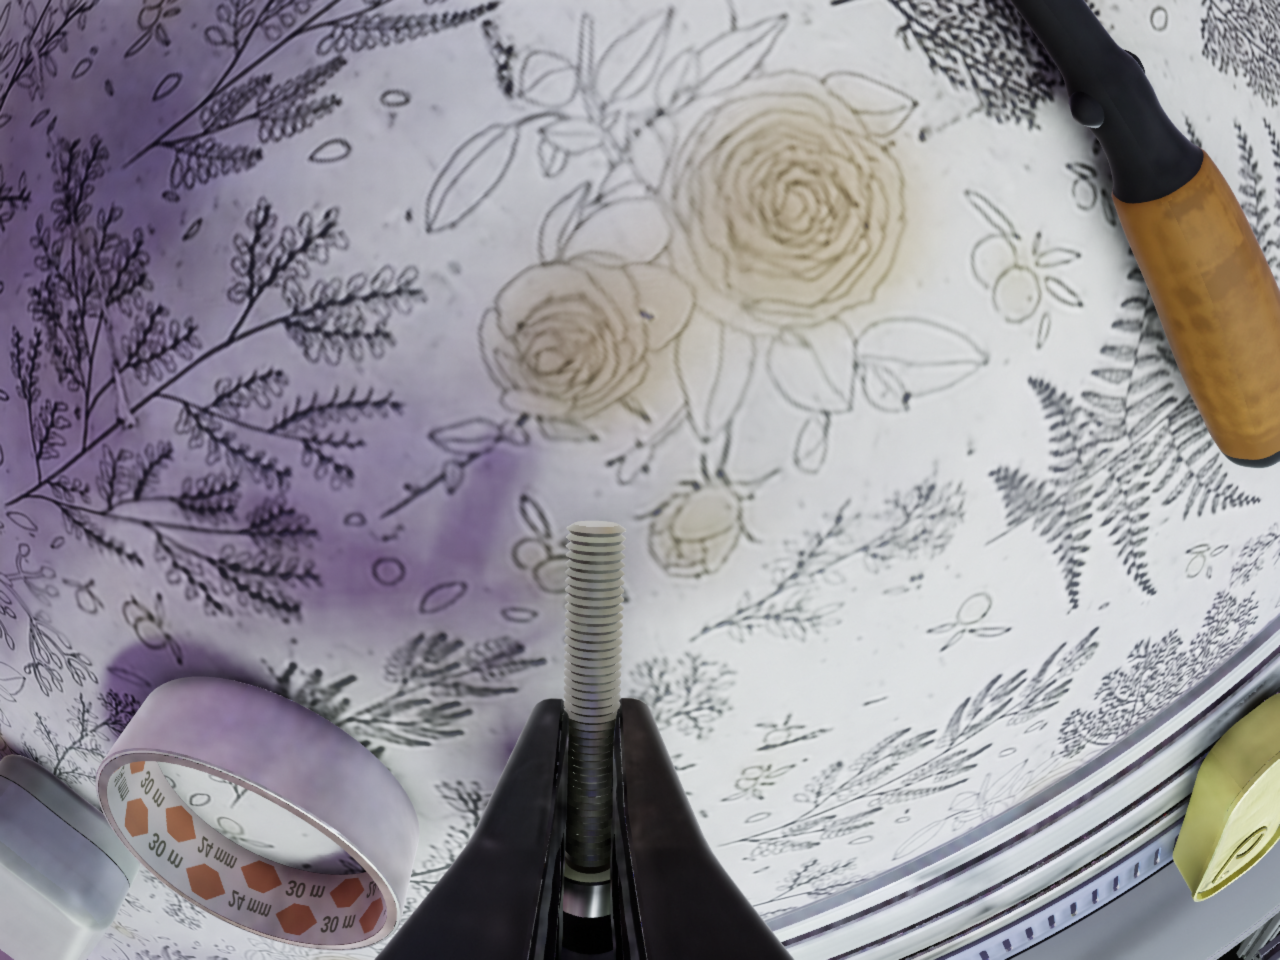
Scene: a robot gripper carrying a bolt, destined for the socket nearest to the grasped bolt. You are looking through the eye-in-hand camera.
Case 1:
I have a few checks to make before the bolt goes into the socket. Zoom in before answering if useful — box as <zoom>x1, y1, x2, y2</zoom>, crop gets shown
<zoom>400, 530, 830, 960</zoom>
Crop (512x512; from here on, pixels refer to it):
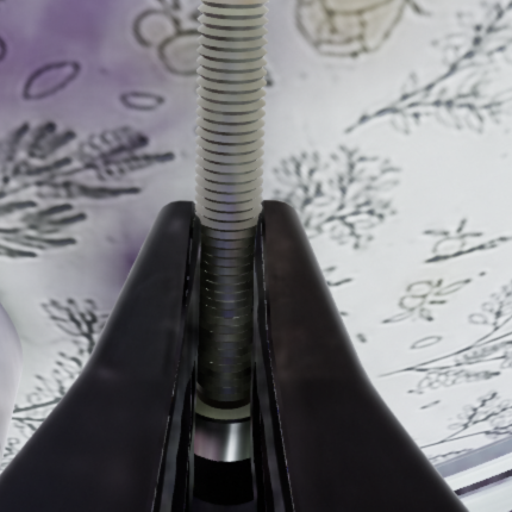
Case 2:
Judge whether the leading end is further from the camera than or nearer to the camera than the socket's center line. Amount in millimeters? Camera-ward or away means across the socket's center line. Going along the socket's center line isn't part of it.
0 mm
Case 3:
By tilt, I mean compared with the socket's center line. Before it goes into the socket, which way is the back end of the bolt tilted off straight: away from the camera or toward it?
The back end is tilted 19° away from the camera.
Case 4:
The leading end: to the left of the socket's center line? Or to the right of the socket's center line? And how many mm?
0 mm
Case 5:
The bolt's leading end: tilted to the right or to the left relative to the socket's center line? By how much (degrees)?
0°
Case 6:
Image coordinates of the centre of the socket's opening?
[226, 459]
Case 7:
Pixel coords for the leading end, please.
[225, 435]
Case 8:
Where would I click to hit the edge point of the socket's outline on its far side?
[226, 416]
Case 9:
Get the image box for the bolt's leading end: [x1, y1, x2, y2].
[178, 407, 273, 465]
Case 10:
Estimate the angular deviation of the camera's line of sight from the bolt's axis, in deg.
50
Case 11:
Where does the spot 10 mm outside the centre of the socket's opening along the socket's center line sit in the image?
[226, 426]
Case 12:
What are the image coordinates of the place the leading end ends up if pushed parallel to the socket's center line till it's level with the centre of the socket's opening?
[225, 457]
